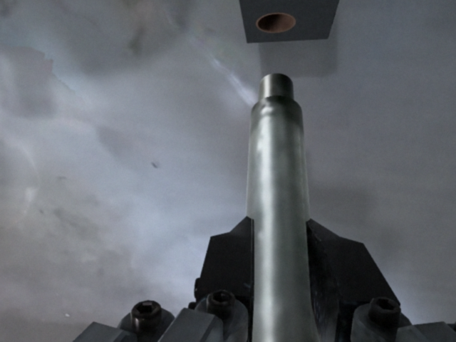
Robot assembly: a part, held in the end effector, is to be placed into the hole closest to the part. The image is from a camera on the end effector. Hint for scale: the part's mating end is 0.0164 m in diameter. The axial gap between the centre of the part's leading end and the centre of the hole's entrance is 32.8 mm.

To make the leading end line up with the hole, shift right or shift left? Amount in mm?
Right, 0.1 mm

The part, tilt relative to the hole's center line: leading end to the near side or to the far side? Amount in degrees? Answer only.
Far side, 31 degrees

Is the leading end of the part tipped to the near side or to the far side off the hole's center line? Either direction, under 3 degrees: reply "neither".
Far side

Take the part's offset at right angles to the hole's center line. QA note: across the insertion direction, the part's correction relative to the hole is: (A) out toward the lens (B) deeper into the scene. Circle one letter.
B

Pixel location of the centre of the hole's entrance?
[275, 23]

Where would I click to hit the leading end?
[275, 87]

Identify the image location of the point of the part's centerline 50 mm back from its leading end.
[276, 170]

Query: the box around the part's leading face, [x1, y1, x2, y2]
[258, 73, 293, 100]

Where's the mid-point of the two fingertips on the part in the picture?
[276, 221]

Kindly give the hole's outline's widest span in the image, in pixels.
36 px

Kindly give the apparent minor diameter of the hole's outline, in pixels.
18 px

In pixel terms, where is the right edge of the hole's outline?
[293, 22]

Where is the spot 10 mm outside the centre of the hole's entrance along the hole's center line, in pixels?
[275, 42]

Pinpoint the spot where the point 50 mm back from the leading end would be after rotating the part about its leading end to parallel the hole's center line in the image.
[276, 192]

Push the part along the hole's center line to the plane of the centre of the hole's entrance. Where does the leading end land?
[275, 21]
